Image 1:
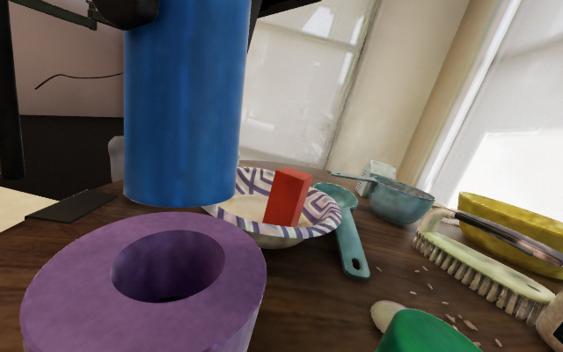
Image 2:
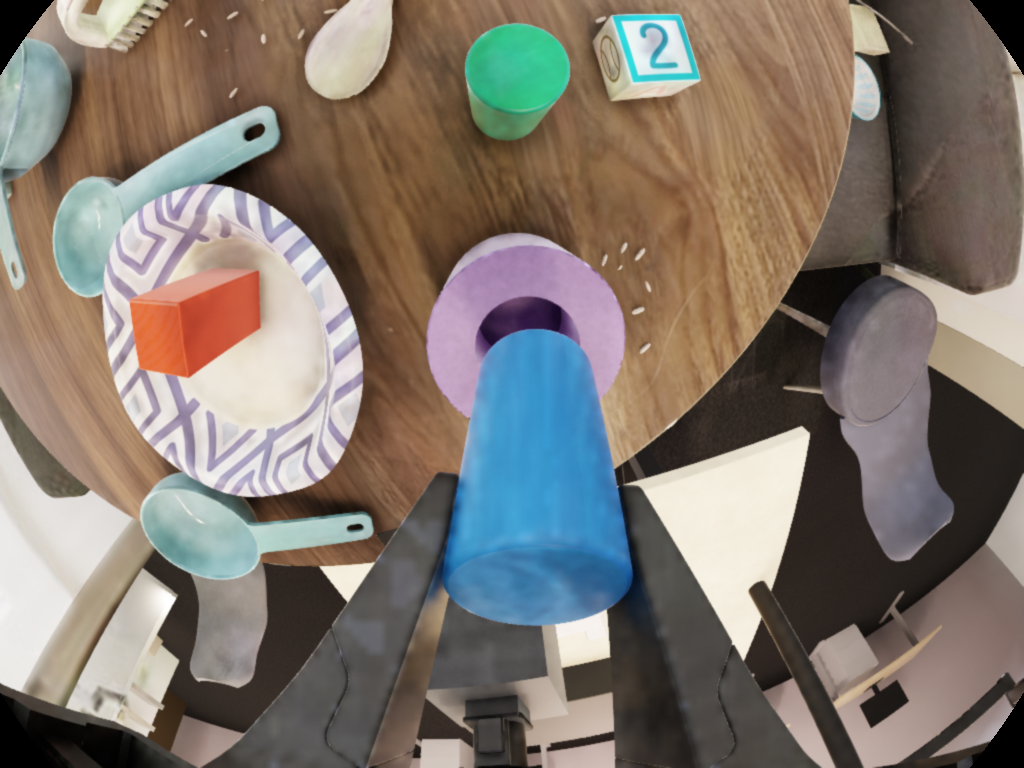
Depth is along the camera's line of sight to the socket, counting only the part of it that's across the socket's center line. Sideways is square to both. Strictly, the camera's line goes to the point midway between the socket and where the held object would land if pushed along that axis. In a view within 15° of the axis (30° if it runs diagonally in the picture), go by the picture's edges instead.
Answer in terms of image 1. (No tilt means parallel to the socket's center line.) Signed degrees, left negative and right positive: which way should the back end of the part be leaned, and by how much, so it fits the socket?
+5°
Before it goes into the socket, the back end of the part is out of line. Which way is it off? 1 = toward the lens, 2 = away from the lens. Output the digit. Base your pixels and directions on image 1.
2
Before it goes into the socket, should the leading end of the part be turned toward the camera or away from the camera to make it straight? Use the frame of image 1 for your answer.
away
